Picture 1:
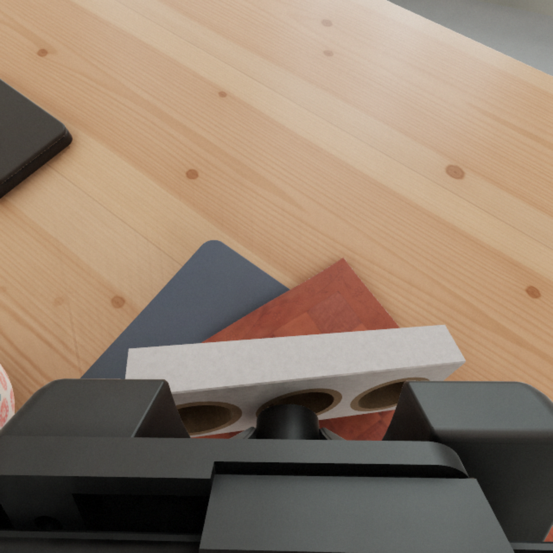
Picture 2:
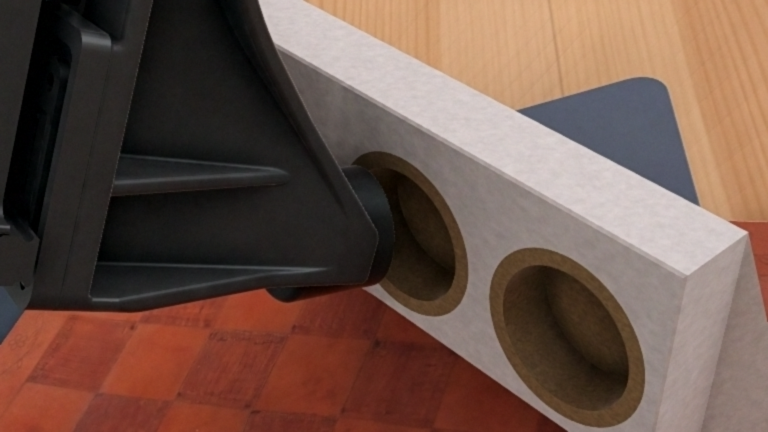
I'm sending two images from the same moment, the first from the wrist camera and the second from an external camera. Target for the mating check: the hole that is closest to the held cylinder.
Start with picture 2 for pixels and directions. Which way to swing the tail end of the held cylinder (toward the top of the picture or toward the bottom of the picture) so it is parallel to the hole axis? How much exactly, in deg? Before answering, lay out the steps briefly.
Leading end at (362, 225)
10 mm back along its center line: (325, 231)
If it were straight, that would be at (330, 242)
The difference has a component of 12.1 px toward the top of the picture
At about 4.31 px/mm, that's 12.1 / 4.31 = 2.8 mm
Its tail end leans asin(2.8 / 10) = 16° that way, so its leading end points toward the bottom of the picture
Final answer: down, 16 deg

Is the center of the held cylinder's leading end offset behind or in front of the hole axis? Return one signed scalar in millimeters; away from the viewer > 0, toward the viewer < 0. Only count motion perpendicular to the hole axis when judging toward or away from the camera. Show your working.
Picture 2: leading end at (362, 225), hole at (402, 235)
Picture 1: leading end at (287, 420), hole at (299, 407)
Let g be the gap along the axis, d the offset away from picture 2's camera, and s the offset downward in picture 2
s ≈ -6.6 mm
In picture 2 it looks 7.2 mm out along the axis: 0.83 g + 0.56 d + 0.01 s = 7.2
In picture 1 it looks -6.7 mm across the axis (right is positive): -0.87 d + 0.5 s = -6.7
Solving: g = 6.1 mm, d = 3.9 mm
Final answer: 3.9

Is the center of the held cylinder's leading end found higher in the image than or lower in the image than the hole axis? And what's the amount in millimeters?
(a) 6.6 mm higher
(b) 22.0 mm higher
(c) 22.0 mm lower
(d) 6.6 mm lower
a

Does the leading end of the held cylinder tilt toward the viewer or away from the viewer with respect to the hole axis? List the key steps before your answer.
Leading end at (362, 225)
10 mm back along its center line: (325, 231)
If it were straight, that would be at (330, 242)
The difference has a component of 0.6 px away from the viewer
At about 2.24 px/mm, that's 0.6 / 2.24 = 0.3 mm
Its tail end leans asin(0.3 / 10) = 2° that way, so its leading end points toward the viewer
Final answer: toward
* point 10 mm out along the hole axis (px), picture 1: (304, 428)
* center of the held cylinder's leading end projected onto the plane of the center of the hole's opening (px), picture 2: (381, 215)
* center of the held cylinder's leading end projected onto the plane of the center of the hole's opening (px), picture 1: (285, 407)
